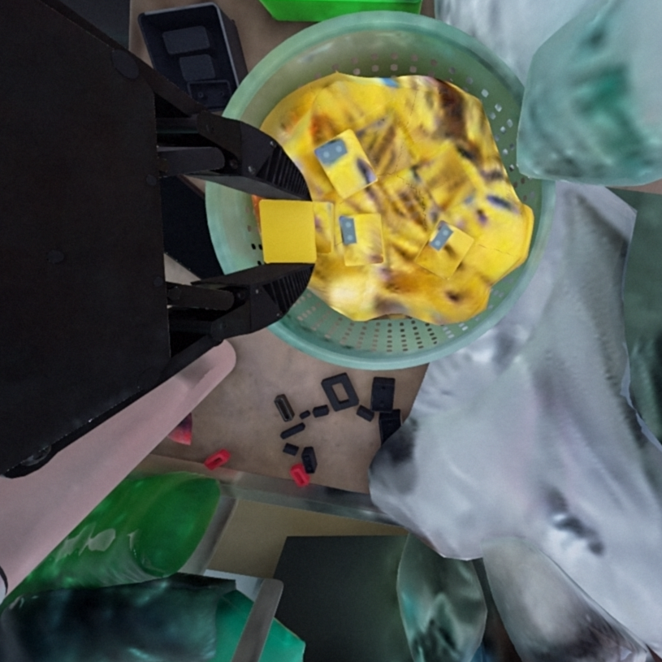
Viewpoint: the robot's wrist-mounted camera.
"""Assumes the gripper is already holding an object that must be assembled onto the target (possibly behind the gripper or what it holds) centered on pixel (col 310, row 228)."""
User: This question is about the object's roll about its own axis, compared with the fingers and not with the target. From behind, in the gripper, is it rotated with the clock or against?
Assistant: against

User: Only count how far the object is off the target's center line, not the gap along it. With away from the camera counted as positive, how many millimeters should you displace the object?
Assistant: -3.3 mm

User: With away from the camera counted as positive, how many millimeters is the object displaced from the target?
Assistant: 3.3 mm

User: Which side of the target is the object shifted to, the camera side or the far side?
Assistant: The far side, 3.3 mm.

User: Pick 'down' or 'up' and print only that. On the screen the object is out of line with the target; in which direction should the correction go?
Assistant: down

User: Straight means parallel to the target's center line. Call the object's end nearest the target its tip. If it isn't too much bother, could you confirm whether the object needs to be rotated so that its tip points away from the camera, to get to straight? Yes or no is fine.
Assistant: No

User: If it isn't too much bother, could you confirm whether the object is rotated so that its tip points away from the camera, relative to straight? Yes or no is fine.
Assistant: Yes

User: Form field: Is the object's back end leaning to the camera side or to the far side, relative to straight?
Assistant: The back end leans 9° to the camera side.

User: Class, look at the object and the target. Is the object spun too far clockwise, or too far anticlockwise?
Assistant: anticlockwise

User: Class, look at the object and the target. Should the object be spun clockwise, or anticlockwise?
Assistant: clockwise
